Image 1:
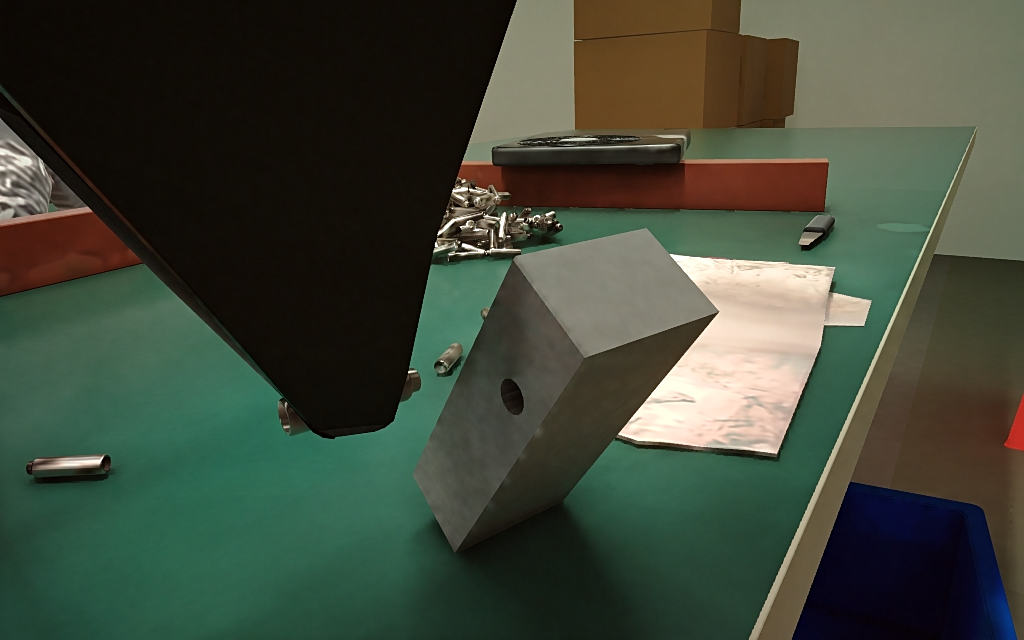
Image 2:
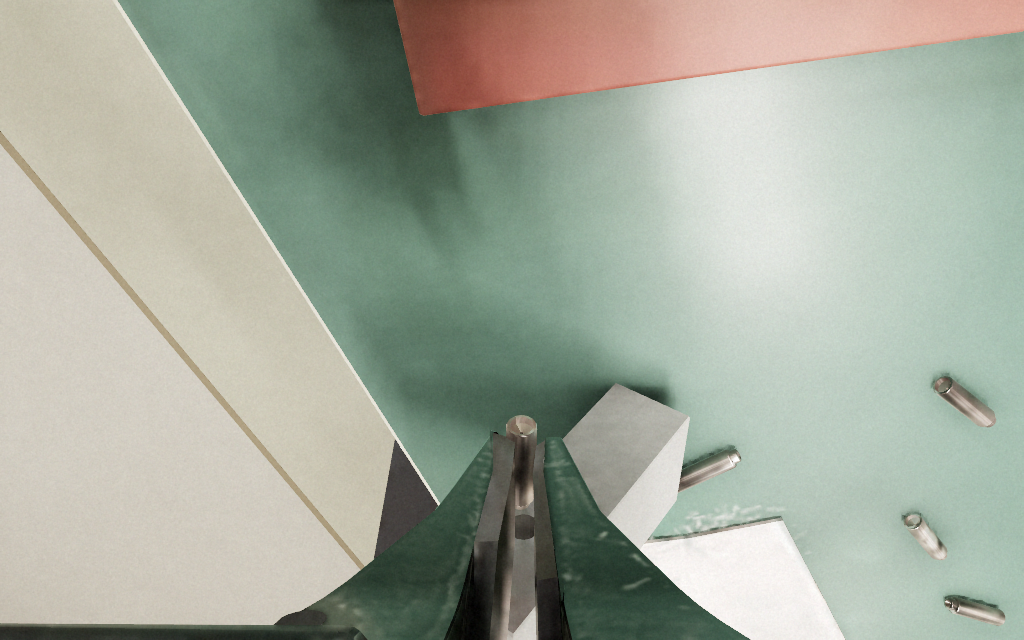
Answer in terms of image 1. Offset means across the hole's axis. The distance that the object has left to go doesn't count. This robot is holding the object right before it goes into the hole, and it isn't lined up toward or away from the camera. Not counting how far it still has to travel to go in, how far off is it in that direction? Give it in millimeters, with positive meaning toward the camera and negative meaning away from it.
+4.6 mm
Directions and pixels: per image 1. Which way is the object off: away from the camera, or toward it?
toward
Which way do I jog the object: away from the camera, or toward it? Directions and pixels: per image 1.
away
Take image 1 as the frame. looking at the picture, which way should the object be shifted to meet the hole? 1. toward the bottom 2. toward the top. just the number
1
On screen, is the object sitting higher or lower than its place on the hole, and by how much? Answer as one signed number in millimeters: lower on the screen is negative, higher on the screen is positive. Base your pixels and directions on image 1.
+7.8 mm
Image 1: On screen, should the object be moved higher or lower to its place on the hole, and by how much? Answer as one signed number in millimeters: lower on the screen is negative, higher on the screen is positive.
-7.8 mm
